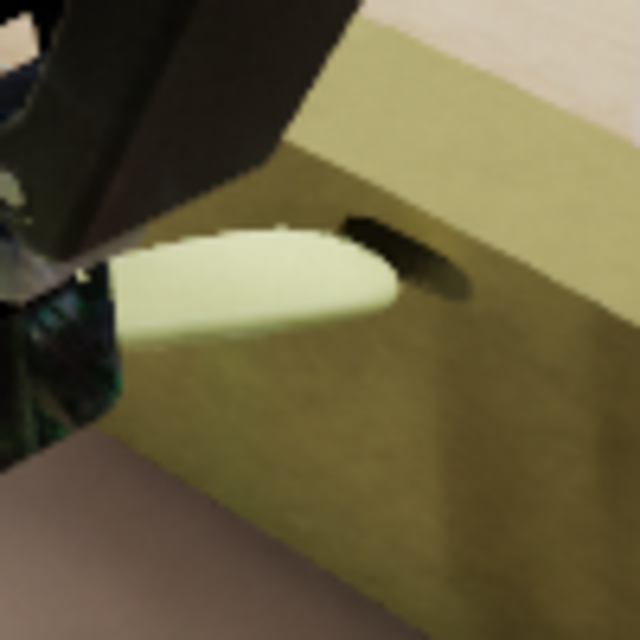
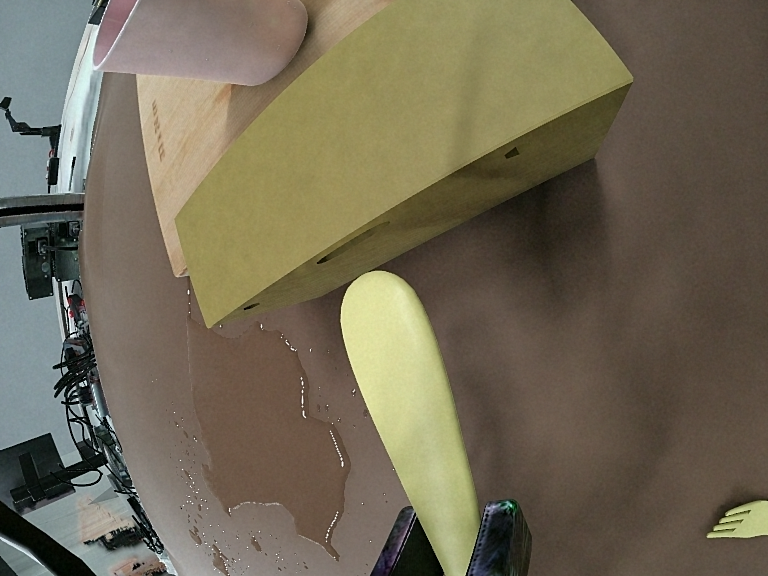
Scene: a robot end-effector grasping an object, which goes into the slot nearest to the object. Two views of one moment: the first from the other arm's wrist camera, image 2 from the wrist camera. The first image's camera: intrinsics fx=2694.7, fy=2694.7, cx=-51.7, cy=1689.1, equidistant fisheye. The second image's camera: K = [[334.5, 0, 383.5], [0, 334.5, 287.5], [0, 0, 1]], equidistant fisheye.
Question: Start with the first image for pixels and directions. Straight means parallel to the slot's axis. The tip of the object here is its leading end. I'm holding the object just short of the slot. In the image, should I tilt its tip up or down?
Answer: Up

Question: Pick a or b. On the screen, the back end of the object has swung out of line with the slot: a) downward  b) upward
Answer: b

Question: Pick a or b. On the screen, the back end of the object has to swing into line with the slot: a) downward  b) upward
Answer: a

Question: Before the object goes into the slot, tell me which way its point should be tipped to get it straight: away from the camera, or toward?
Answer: Toward

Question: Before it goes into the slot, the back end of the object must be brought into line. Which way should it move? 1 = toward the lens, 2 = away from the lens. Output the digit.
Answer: 2

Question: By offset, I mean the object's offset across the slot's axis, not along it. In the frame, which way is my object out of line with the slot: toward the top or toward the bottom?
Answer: top

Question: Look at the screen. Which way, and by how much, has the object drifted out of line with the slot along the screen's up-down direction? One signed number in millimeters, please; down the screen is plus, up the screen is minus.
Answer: -1 mm

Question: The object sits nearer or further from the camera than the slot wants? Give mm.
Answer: Nearer, 3 mm.

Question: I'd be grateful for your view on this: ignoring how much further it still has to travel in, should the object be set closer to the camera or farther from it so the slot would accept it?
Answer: farther

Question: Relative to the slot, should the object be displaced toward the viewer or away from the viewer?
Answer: Away from the viewer
